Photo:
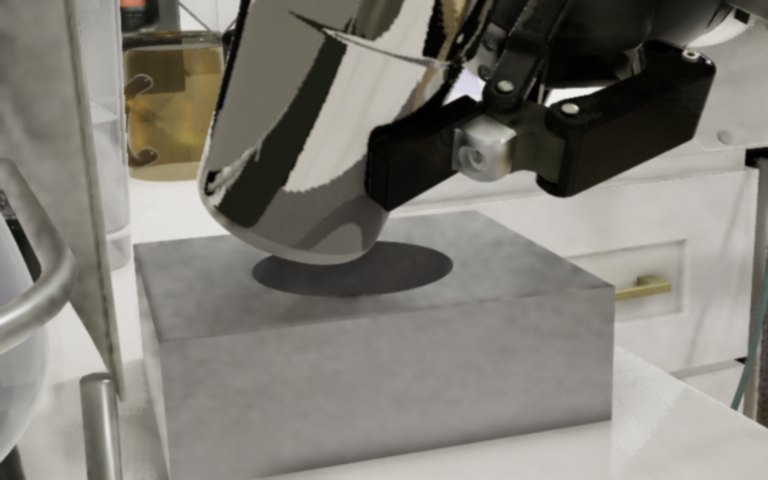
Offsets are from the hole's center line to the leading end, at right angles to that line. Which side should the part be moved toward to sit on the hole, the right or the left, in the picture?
right

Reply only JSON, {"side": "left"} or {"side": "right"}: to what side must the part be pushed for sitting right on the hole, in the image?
{"side": "right"}

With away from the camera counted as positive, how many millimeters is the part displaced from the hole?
15 mm

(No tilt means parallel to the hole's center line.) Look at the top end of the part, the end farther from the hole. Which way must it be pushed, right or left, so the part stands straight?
Left

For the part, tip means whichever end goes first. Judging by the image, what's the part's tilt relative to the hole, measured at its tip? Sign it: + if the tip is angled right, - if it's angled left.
-21.7°

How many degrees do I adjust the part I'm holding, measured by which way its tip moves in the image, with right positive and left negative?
21.7°

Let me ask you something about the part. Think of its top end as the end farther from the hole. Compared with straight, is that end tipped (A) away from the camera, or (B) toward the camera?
B

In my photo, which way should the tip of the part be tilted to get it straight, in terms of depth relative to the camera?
Toward the camera

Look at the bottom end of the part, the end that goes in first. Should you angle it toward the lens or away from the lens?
toward
